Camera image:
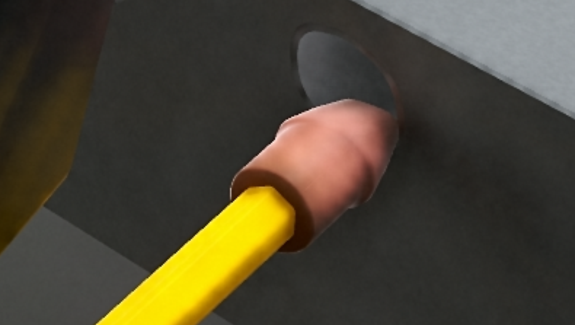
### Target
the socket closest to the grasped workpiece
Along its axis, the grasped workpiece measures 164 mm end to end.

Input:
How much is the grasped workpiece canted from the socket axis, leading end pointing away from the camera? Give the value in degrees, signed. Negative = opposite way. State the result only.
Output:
11
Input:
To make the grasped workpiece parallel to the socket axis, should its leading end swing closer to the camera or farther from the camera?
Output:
Closer
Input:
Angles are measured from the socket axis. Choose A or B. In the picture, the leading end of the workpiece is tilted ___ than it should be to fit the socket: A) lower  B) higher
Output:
B
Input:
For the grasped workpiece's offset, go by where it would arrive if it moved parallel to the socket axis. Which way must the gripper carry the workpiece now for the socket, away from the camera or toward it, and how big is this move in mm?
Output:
Away from the camera, 5 mm.
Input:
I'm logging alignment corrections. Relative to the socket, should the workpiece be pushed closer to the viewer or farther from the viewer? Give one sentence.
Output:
It should be pushed farther from the viewer.
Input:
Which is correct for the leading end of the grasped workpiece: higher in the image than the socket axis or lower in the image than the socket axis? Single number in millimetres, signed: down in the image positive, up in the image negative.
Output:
5
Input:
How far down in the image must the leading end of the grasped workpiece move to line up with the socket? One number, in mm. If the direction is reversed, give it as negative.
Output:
-5
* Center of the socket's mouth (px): (346, 88)
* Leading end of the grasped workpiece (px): (372, 118)
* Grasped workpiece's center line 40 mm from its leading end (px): (183, 291)
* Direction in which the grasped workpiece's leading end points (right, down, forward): [0.53, -0.50, 0.69]
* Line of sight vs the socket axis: 56°
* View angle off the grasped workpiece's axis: 46°
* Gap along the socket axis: 3 mm
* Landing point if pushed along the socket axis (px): (387, 108)
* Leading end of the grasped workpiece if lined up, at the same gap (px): (332, 97)
